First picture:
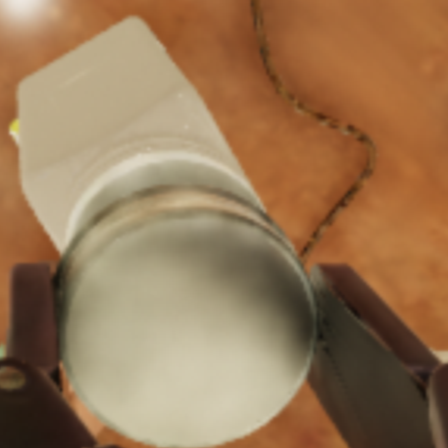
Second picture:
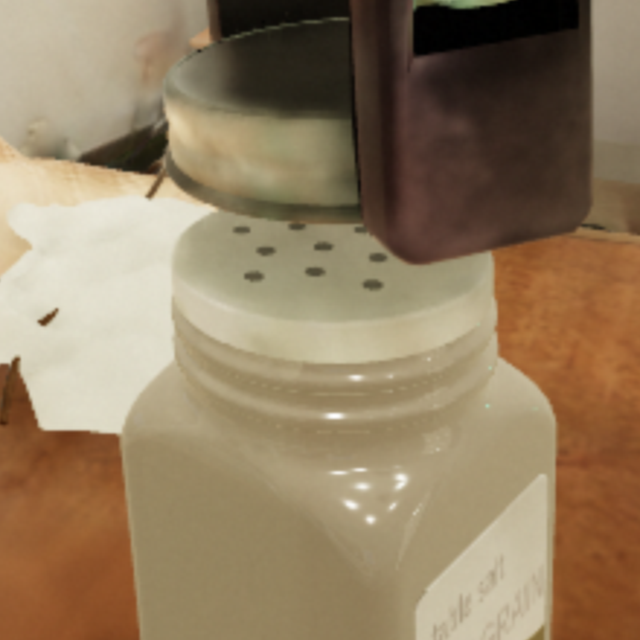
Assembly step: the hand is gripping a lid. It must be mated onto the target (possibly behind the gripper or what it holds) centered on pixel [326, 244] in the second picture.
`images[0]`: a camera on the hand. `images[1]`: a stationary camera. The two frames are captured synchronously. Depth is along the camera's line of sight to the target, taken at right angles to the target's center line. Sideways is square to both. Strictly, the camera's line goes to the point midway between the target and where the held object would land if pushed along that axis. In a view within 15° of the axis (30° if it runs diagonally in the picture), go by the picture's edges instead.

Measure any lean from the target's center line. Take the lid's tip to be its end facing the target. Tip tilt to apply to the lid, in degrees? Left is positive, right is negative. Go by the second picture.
+2°
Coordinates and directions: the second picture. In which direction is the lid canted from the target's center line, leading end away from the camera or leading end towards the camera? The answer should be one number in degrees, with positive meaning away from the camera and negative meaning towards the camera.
1
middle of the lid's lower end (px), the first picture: (176, 304)
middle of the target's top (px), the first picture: (170, 258)
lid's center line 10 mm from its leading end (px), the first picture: (187, 331)
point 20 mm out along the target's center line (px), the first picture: (192, 310)
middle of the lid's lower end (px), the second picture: (347, 148)
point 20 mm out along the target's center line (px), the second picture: (319, 91)
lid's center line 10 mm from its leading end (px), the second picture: (342, 70)
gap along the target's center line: 12.6 mm
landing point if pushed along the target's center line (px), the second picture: (351, 244)
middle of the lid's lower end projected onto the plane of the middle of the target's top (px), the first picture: (163, 272)
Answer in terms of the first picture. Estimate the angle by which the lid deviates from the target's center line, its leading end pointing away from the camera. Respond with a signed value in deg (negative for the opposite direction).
2
